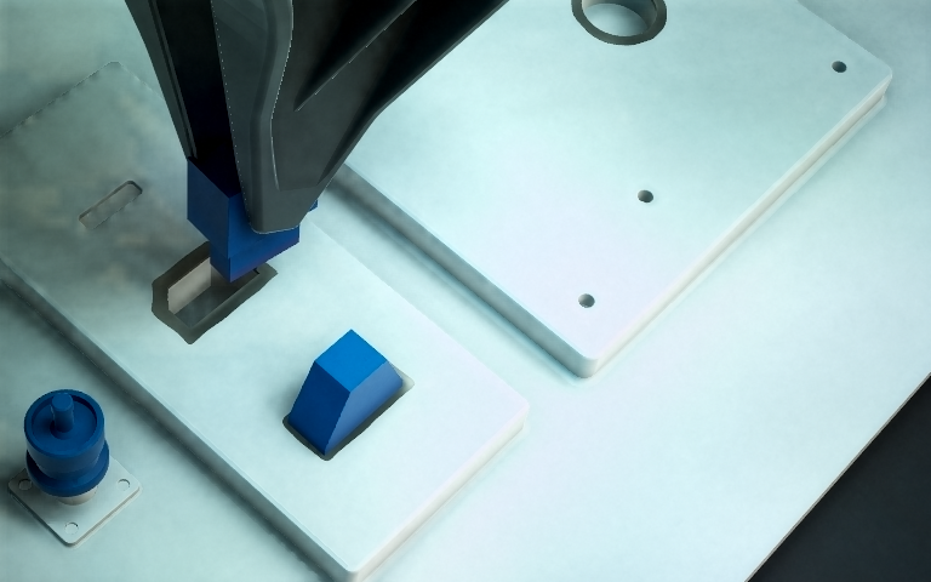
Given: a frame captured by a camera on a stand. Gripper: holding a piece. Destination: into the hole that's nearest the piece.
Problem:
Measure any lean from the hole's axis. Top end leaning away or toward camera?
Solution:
away
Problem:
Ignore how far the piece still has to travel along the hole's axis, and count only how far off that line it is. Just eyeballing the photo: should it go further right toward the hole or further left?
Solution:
It should go further left.
